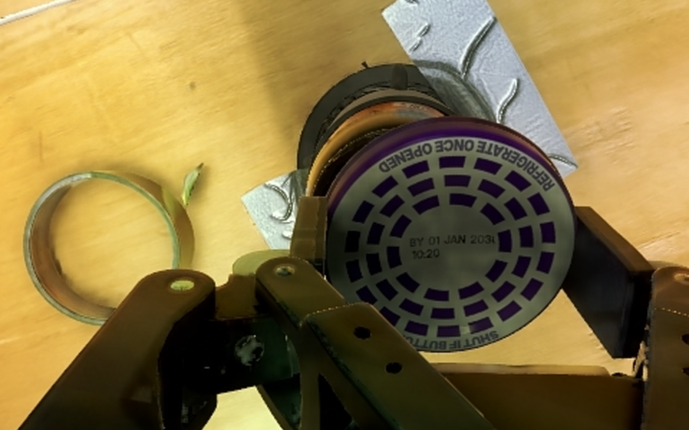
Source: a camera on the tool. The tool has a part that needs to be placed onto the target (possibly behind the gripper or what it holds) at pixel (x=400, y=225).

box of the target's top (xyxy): [309, 135, 491, 311]
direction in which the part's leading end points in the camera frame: [-0.03, -0.40, 0.92]
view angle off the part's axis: 32°

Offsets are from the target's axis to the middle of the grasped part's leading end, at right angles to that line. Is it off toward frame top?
Yes

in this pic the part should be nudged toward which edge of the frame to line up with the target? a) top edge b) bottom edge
b

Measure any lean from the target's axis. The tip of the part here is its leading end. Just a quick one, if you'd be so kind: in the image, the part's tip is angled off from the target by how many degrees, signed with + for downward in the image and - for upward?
-16°

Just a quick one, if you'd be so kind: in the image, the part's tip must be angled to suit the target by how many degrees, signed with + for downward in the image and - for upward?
+16°
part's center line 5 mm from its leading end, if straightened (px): [446, 238]
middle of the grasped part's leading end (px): [444, 233]
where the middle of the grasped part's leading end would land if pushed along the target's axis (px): [435, 205]

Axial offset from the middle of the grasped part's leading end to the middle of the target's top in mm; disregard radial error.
Can't tell exactly when looking along the axis: roughly 21 to 43 mm. A side view would settle it.
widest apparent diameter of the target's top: 185 px
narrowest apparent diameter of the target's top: 176 px

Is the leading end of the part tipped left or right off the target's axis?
left

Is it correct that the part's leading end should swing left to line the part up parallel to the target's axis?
no
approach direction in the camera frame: [0.04, -0.14, 0.99]
